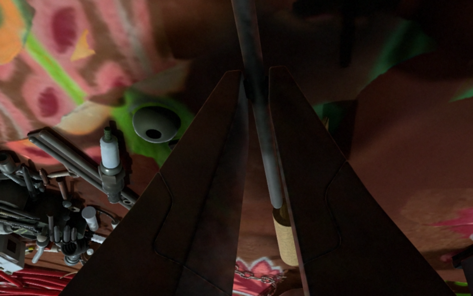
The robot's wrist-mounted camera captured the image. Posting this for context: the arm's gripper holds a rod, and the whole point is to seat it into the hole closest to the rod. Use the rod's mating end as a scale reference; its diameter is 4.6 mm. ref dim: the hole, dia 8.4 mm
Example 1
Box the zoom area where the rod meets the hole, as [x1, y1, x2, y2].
[200, 150, 340, 290]
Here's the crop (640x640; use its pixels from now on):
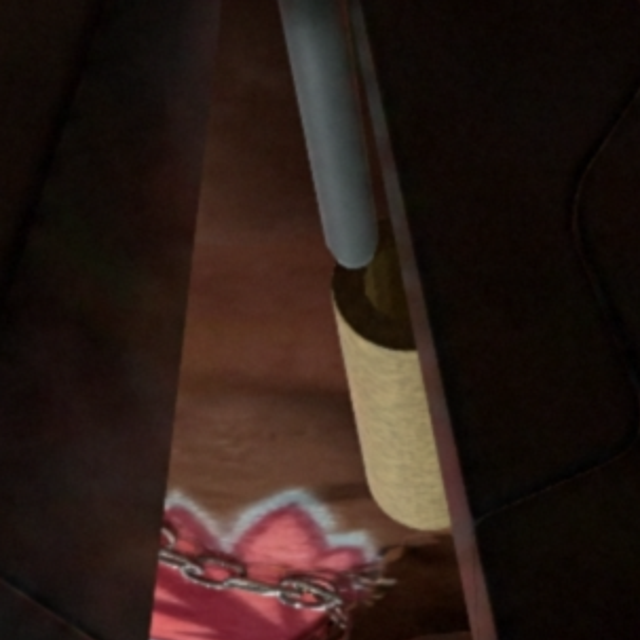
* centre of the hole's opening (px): [406, 282]
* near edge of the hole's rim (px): [412, 320]
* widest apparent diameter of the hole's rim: 85 px
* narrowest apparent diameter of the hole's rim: 75 px
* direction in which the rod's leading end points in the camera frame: [0.17, 0.57, 0.80]
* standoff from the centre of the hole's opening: 21.0 mm
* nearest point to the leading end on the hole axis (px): [395, 178]
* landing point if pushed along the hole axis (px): [371, 355]
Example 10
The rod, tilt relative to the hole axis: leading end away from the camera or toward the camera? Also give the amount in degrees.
0°
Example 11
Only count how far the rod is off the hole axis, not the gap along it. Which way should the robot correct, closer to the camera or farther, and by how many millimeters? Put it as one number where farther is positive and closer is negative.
+7.3 mm
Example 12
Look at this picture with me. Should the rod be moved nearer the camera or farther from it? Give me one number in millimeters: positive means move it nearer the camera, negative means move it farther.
-7.3 mm
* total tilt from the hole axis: 0°
